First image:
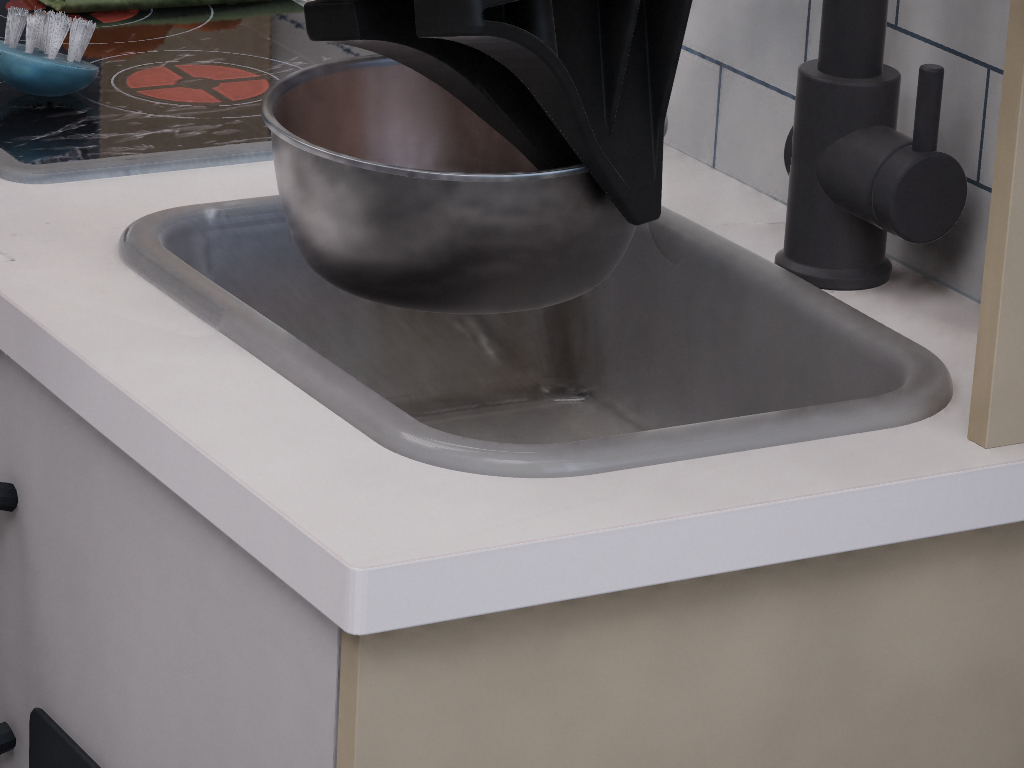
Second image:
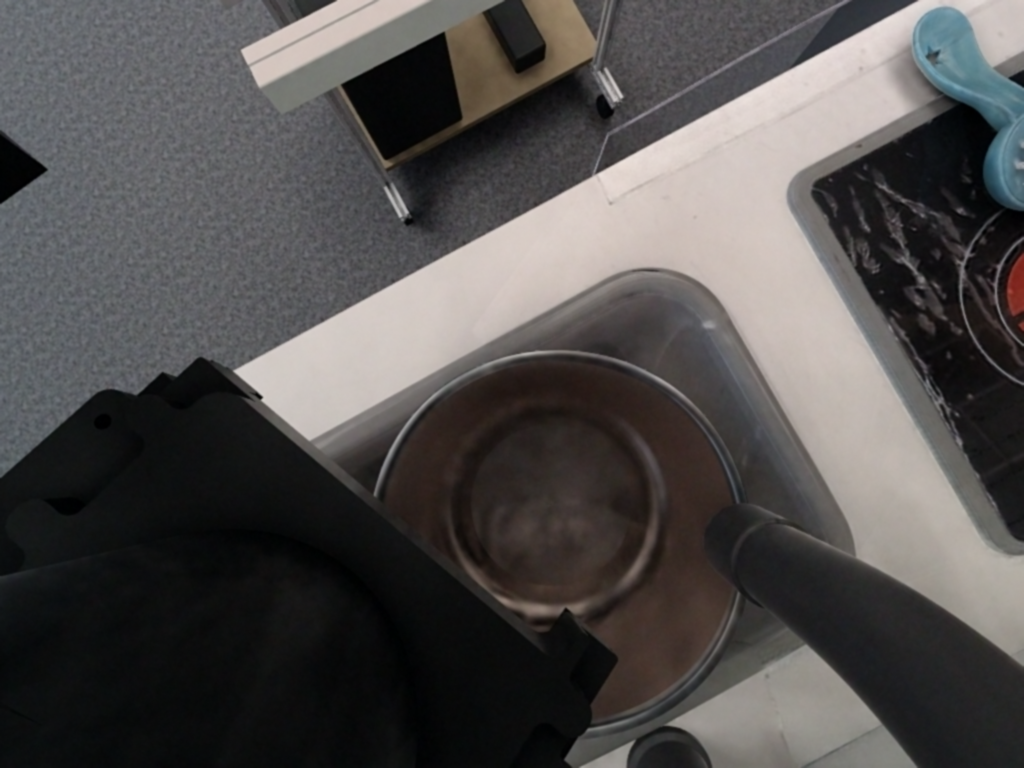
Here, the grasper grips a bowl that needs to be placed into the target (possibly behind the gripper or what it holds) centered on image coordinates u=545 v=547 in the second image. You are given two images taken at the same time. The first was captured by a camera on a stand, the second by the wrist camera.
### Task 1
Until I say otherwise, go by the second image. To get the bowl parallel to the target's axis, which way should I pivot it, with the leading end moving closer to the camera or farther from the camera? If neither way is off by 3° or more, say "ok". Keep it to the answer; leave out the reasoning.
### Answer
ok
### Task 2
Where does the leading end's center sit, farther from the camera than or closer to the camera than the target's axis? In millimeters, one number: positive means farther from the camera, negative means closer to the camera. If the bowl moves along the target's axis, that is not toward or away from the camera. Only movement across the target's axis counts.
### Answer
-20
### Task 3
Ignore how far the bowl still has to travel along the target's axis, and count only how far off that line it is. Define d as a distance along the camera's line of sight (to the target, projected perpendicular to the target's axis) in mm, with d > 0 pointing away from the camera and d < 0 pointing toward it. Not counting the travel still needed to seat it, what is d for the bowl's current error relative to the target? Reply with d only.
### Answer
-20
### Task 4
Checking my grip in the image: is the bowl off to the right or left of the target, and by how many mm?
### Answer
Right, 5 mm
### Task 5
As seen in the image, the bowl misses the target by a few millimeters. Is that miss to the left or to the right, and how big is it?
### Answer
To the right, 5 mm
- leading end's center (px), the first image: [458, 267]
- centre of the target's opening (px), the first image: [526, 296]
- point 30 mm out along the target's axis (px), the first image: [531, 200]
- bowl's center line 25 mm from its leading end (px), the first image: [461, 188]
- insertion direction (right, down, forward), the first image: [-0.05, 0.94, 0.34]
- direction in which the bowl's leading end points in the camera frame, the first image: [-0.04, 0.93, 0.36]
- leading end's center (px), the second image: [549, 504]
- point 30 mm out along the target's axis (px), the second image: [550, 574]
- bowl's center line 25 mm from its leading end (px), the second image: [552, 520]
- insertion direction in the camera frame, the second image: [0.02, 0.04, 1.00]
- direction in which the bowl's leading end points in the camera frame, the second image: [0.05, 0.05, 1.00]
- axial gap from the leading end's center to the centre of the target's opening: 8 mm
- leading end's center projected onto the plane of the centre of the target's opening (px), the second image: [548, 500]
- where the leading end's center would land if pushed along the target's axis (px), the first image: [457, 292]
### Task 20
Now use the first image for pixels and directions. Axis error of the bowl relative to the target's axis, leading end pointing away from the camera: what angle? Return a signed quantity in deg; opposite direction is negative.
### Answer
+2
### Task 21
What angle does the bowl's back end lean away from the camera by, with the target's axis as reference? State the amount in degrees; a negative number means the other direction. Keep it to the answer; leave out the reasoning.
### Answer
-2
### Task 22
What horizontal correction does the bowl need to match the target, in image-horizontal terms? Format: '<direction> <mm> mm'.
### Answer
right 21 mm
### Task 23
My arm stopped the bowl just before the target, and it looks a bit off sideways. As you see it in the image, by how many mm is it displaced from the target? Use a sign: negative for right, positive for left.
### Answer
+21 mm
